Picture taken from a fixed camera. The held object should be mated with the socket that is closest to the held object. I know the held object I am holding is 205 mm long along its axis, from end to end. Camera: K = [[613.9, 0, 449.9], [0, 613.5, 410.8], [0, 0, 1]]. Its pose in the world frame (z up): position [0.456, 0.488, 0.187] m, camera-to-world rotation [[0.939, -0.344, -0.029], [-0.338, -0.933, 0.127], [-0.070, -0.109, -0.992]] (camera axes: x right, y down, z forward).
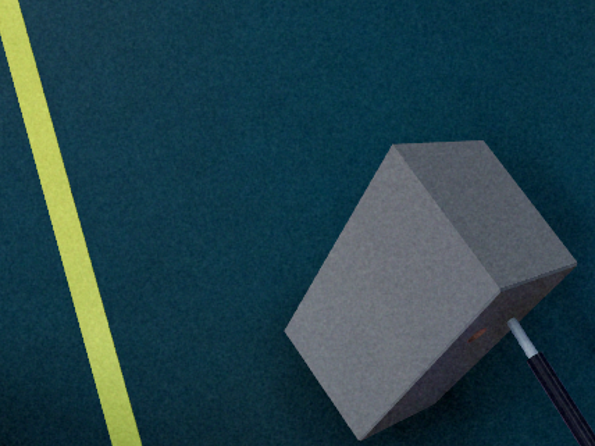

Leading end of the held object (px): (510, 320)
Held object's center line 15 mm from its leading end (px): (545, 374)
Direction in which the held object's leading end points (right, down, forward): [-0.52, -0.85, 0.13]
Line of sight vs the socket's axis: 78.3 degrees
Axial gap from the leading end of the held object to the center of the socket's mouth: 1.7 mm
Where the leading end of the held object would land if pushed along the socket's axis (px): (506, 314)
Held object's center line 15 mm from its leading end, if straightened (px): (549, 372)
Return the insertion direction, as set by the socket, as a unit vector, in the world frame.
[-0.26, 0.97, 0.00]
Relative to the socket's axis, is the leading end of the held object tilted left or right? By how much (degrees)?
3.8 degrees right
